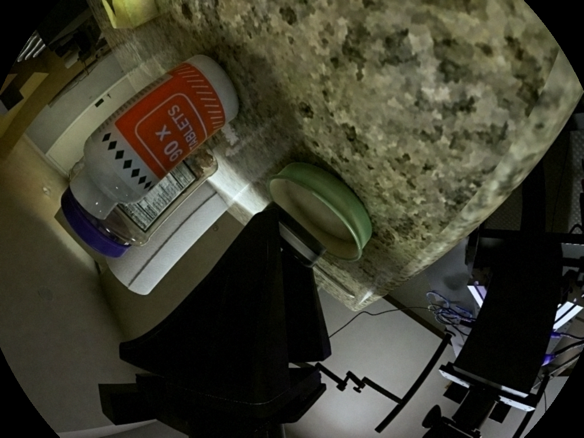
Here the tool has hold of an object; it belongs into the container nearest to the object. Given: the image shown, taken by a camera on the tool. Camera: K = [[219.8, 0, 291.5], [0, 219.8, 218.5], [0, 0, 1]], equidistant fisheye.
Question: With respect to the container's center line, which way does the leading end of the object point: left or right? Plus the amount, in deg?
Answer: 0°
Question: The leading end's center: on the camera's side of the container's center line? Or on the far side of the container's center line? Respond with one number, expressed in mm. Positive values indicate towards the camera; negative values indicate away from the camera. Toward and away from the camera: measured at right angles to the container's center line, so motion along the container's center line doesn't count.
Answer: 12.8
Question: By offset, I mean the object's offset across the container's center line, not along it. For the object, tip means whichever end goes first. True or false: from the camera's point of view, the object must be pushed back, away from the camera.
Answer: True
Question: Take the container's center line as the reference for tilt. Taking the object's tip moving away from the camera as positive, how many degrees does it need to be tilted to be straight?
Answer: 16°
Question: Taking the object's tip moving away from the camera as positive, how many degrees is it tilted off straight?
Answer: -16°
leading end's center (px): (299, 224)
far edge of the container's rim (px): (299, 233)
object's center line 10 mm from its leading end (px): (287, 238)
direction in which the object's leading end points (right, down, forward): [0.67, -0.74, 0.01]
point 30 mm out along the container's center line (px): (277, 259)
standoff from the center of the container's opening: 8.9 mm
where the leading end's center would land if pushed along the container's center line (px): (310, 213)
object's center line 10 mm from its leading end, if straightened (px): (287, 237)
